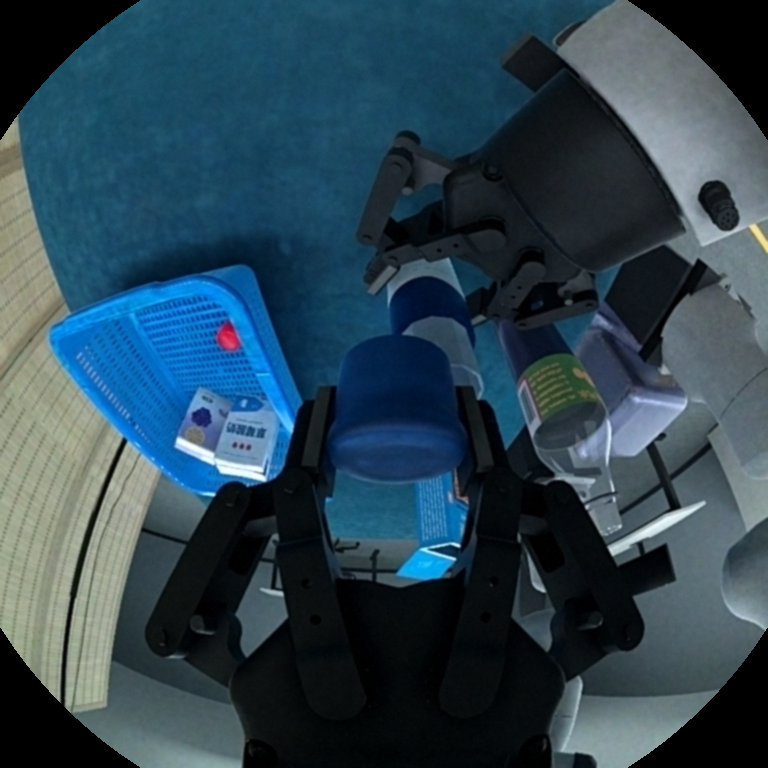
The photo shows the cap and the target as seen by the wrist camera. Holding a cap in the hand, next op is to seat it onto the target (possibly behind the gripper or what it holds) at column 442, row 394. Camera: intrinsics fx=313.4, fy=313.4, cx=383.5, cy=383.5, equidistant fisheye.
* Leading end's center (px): (395, 374)
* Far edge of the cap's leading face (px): (402, 405)
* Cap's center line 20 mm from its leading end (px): (396, 417)
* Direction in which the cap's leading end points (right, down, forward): [0.00, -0.80, 0.61]
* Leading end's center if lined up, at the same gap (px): (444, 403)
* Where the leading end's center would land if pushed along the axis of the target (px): (395, 365)

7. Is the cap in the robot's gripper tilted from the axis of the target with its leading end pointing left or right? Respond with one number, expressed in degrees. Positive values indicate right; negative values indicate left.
+1

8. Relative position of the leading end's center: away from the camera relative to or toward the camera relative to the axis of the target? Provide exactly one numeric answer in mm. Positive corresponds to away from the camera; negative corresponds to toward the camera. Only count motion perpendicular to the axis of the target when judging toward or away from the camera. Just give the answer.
-21.7

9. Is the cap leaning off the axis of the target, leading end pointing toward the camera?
Yes

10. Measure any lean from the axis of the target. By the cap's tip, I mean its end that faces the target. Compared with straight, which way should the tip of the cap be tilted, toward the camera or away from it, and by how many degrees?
Away from the camera, 6°
